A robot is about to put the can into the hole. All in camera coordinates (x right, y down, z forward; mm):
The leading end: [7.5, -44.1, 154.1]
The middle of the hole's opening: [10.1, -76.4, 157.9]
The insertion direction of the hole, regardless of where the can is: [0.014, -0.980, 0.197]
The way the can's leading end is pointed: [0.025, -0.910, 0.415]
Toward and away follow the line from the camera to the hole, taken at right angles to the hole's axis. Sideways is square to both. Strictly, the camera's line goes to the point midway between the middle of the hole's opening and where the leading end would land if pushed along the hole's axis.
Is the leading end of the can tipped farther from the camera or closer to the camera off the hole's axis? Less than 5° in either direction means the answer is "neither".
Farther

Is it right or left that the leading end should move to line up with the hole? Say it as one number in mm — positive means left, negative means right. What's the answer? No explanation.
-2

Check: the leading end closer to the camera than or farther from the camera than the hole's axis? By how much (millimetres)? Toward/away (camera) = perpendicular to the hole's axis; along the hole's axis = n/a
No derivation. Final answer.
3 mm farther
